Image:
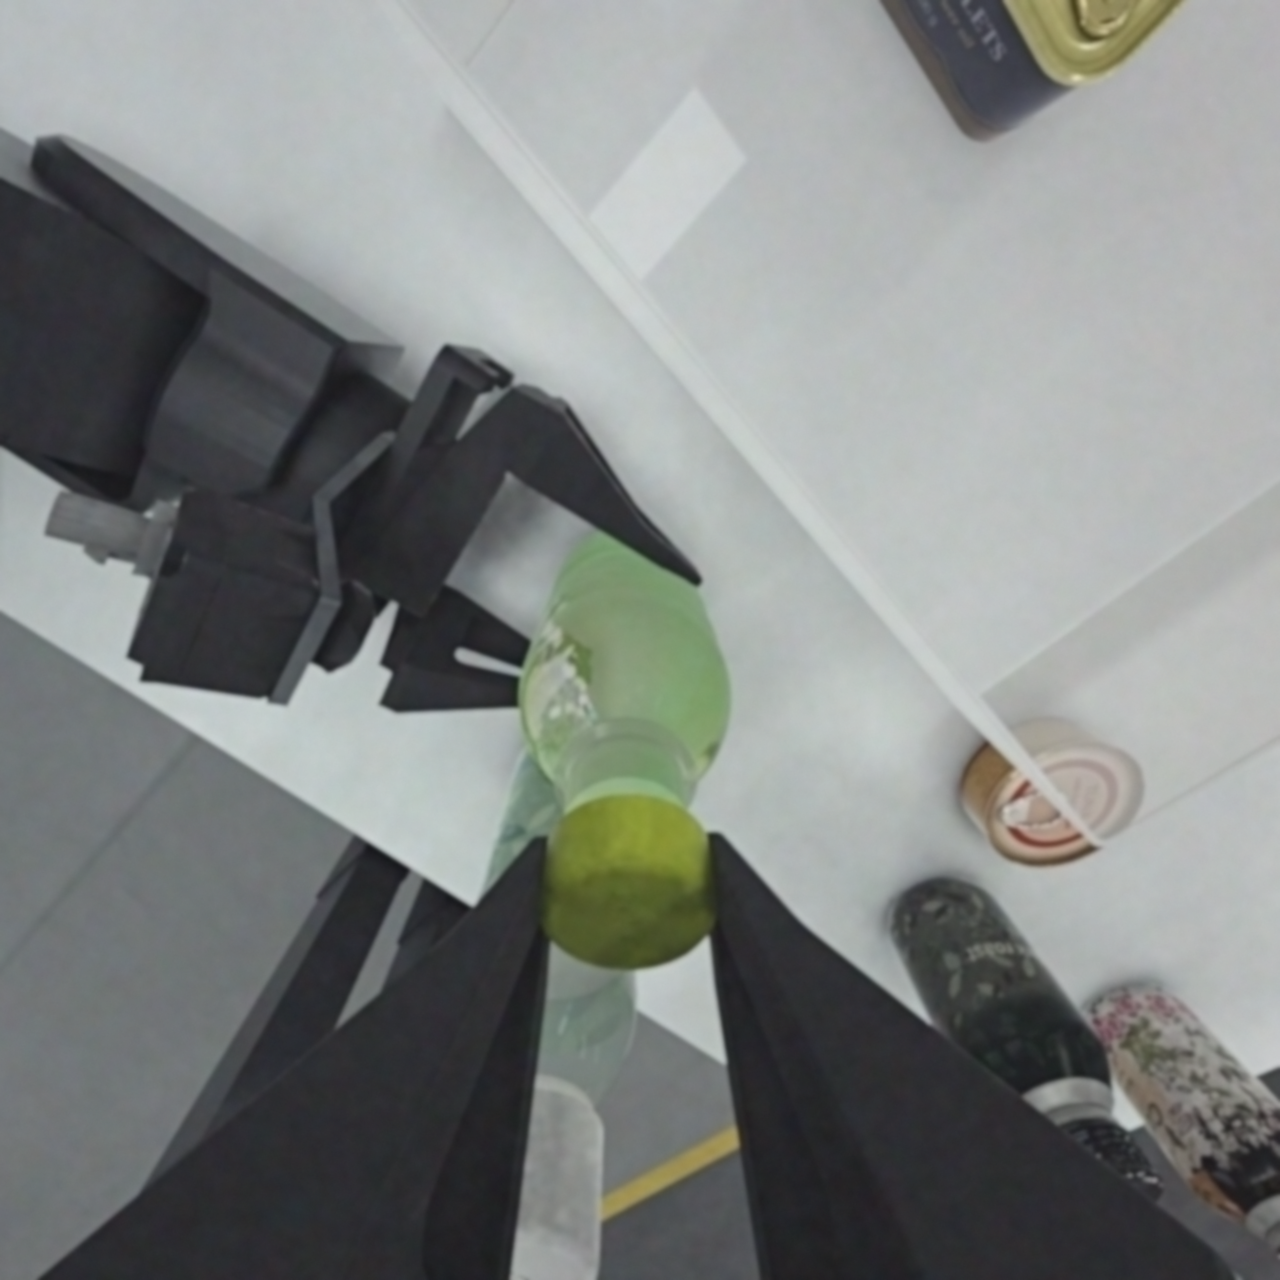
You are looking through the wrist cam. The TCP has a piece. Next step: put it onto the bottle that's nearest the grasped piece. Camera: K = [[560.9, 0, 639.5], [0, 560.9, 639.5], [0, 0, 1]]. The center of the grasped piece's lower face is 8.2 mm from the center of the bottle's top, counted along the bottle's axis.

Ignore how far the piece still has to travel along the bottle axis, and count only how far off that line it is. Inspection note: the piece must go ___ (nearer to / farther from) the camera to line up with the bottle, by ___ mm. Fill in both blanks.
Farther from, 1.7 mm
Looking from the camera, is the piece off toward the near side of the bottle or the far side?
Near side
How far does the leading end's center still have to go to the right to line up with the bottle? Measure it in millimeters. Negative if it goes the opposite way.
-0.3
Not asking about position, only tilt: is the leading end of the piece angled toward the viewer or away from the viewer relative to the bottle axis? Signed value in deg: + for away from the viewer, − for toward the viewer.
-6
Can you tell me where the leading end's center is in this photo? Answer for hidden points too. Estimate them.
(628, 853)
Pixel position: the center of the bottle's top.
(626, 830)
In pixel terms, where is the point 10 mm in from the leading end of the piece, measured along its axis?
(628, 901)
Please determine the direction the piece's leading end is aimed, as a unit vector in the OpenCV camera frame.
[-0.02, -0.49, 0.87]
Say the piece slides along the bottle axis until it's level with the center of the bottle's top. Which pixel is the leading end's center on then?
(627, 823)
